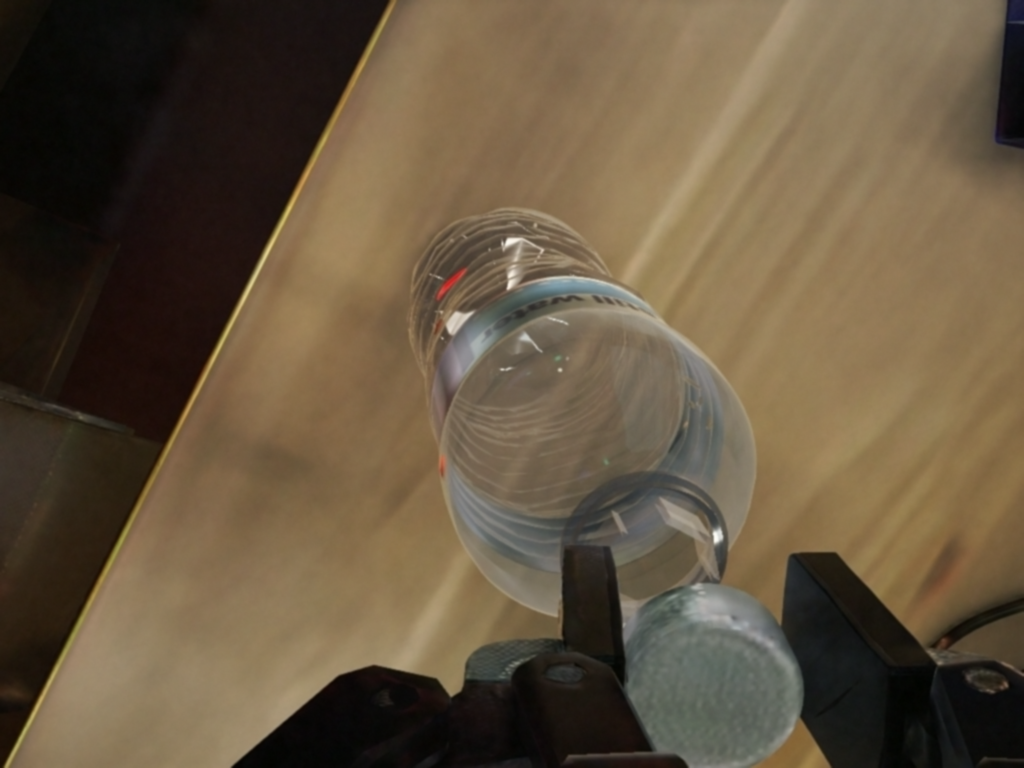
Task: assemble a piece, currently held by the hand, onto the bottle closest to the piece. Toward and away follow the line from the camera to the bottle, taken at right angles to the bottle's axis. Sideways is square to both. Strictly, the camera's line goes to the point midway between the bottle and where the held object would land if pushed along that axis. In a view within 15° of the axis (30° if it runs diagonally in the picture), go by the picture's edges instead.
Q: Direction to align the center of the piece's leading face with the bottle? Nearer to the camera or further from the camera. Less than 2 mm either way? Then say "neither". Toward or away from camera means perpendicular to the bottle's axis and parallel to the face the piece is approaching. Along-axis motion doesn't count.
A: Nearer

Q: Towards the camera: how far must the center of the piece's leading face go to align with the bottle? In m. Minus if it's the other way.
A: 0.0030

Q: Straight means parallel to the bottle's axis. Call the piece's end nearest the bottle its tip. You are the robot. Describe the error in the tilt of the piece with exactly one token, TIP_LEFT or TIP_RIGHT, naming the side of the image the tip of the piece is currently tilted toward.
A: TIP_RIGHT

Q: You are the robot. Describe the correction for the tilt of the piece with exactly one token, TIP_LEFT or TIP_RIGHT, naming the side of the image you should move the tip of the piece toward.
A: TIP_LEFT

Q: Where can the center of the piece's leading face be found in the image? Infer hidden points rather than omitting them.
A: (700, 661)

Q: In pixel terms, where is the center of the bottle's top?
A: (658, 576)

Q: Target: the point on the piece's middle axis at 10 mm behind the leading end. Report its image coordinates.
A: (713, 702)

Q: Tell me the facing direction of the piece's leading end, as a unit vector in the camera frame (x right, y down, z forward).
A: [-0.03, -0.35, 0.94]

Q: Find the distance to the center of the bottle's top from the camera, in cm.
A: 18.8 cm

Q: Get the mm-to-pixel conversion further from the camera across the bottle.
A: 5.3

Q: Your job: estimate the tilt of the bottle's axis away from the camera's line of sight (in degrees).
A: 32

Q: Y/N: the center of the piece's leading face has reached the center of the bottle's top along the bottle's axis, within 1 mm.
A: No

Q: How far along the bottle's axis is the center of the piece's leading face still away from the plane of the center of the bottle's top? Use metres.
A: 0.0209 m

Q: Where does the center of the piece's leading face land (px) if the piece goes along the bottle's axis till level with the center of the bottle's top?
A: (663, 590)

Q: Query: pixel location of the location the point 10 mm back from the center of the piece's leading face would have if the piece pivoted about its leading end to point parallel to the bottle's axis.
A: (720, 701)
